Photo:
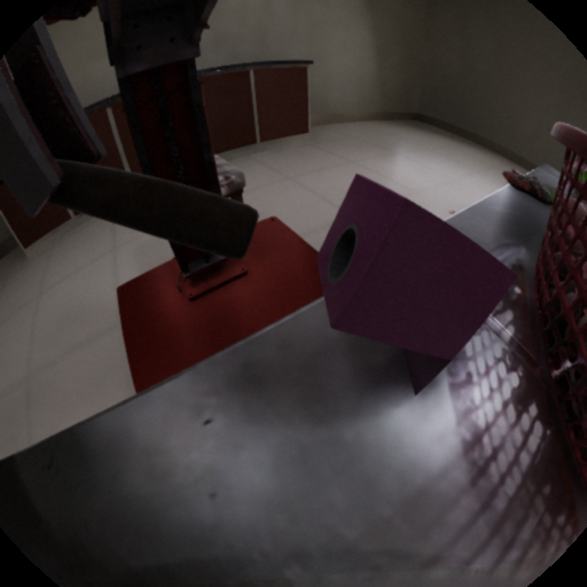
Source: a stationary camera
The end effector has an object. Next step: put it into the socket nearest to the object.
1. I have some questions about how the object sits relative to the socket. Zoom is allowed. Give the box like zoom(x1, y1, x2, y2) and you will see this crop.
zoom(20, 70, 360, 410)
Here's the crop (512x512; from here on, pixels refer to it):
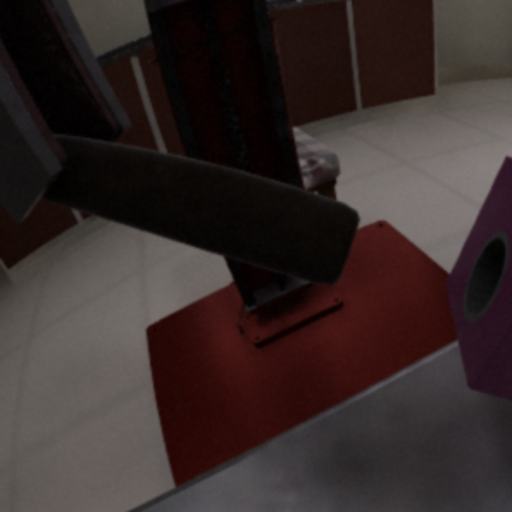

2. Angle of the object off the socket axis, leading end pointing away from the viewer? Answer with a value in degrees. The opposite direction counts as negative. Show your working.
Leading end at (349, 249)
50 mm back along its center line: (122, 183)
If it were straight, that would be at (125, 184)
The difference has a component of 3.0 px toward the viewer
At about 2.53 px/mm, that's 3.0 / 2.53 = 1.2 mm
Its tail end leans asin(1.2 / 50) = 1° that way, so its leading end points away from the viewer
Answer: 1

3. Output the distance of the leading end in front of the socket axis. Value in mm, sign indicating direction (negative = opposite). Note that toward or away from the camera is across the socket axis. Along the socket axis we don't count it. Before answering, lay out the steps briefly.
Leading end at (349, 249), socket at (484, 276)
Gap along the axis ≈ 27.7 mm
Pushed straight in, it lands at (483, 296)
Its miss has a component of 6.1 px toward the viewer
Scale that way ≈ 1.68 px/mm
Offset = 6.1 / 1.68 = 3.6 mm
Answer: 3.6

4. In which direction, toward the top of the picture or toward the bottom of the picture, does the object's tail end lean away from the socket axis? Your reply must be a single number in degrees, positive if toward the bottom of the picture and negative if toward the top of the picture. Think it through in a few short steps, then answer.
Leading end at (349, 249)
50 mm back along its center line: (122, 183)
If it were straight, that would be at (125, 184)
The difference has a component of 0.1 px toward the bottom of the picture
At about 4.93 px/mm, that's 0.1 / 4.93 = 0.0 mm
Its tail end leans asin(0.0 / 50) = 0° that way
Answer: 0

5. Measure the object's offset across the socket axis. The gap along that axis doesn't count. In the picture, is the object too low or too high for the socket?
It's too low in the picture.

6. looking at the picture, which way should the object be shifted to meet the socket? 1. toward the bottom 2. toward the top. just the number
2

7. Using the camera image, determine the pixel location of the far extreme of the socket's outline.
(472, 272)

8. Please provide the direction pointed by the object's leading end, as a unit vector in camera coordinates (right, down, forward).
[0.93, 0.29, 0.24]

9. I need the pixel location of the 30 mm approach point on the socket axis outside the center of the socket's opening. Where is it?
(345, 226)
